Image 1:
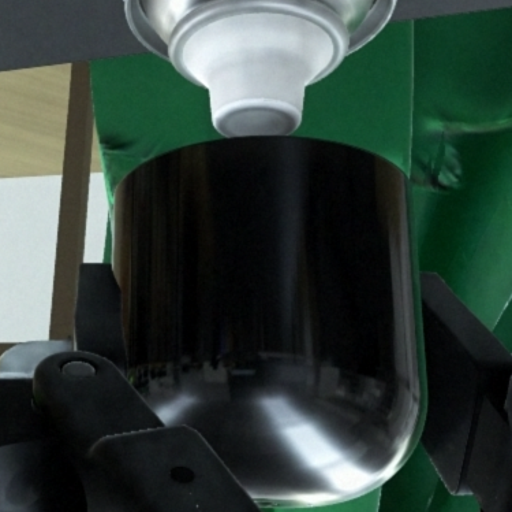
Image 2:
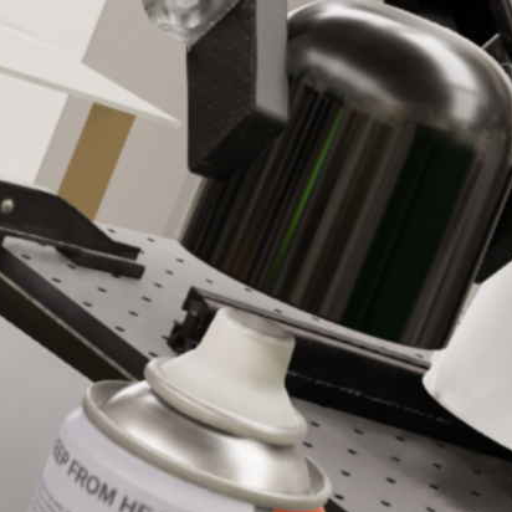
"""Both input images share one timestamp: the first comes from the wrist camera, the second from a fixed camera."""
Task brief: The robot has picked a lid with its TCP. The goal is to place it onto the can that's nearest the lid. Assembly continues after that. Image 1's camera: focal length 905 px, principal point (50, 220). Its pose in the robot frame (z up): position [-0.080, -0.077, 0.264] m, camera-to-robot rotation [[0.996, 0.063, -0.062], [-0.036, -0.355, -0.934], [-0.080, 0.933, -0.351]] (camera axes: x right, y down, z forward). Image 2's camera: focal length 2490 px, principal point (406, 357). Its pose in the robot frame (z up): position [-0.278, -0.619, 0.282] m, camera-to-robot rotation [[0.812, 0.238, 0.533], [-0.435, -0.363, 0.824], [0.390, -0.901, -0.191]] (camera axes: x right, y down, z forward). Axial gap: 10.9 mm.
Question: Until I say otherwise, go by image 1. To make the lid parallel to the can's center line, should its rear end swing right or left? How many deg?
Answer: left, 1.1°
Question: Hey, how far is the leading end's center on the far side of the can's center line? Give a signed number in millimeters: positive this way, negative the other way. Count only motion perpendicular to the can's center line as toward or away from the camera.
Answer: 10.3
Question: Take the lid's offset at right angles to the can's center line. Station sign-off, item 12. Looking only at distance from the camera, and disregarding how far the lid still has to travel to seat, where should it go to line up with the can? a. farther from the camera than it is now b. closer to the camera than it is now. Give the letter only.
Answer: b
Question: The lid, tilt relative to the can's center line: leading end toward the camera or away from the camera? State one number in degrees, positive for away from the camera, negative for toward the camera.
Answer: 2.1
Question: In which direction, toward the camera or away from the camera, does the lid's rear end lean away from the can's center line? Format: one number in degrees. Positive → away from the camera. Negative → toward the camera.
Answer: -2.1
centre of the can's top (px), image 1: (256, 125)
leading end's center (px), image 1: (258, 203)
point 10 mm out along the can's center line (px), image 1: (256, 176)
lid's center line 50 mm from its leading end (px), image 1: (263, 483)
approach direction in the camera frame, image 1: [0.08, -0.93, 0.35]
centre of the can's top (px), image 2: (258, 323)
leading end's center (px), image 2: (311, 291)
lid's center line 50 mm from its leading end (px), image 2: (417, 35)
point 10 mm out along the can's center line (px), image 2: (278, 274)
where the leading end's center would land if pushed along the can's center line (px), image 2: (289, 345)
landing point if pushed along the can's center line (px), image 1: (258, 150)
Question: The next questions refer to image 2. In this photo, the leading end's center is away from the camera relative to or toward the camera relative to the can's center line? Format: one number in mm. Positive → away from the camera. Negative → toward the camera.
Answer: -7.7
